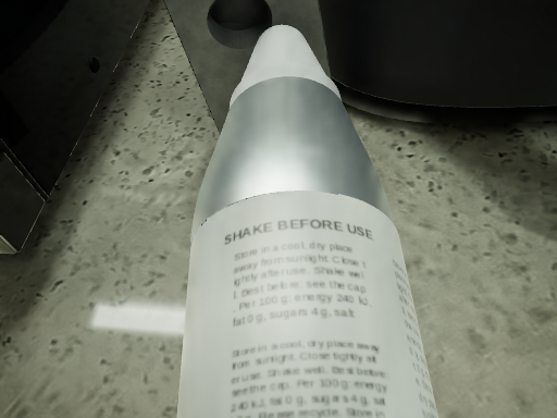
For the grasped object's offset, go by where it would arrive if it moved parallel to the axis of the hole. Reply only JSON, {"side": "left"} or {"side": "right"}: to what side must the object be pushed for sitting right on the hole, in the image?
{"side": "left"}
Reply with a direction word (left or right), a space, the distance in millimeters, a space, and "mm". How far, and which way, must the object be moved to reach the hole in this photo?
left 13.9 mm
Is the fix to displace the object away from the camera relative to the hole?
No
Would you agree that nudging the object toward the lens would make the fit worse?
No
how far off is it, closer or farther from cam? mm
farther, 7.7 mm
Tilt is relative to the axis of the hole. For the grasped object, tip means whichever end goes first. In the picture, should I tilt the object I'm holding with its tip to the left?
Yes
